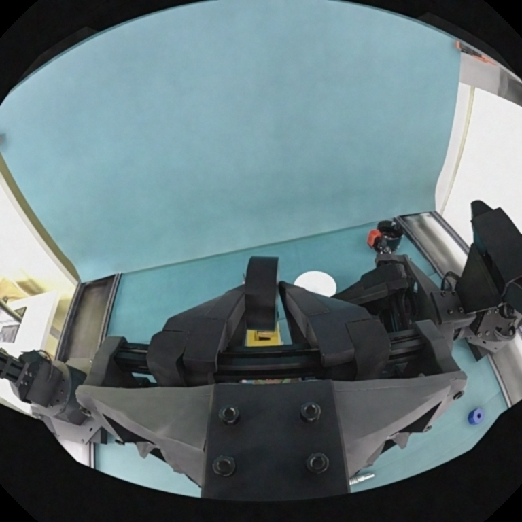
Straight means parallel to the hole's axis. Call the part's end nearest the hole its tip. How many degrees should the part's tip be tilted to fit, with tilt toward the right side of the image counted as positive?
5°
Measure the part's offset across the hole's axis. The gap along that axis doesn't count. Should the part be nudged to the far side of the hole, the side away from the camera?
Yes
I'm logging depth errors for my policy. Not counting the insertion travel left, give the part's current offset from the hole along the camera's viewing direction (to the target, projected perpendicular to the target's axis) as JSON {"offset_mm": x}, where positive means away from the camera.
{"offset_mm": -2}
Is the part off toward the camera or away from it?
toward
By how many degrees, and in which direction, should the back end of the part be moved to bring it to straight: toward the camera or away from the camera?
3°, toward the camera
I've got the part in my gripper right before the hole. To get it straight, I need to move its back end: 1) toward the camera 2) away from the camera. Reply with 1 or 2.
1
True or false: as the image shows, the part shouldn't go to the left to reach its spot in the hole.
False
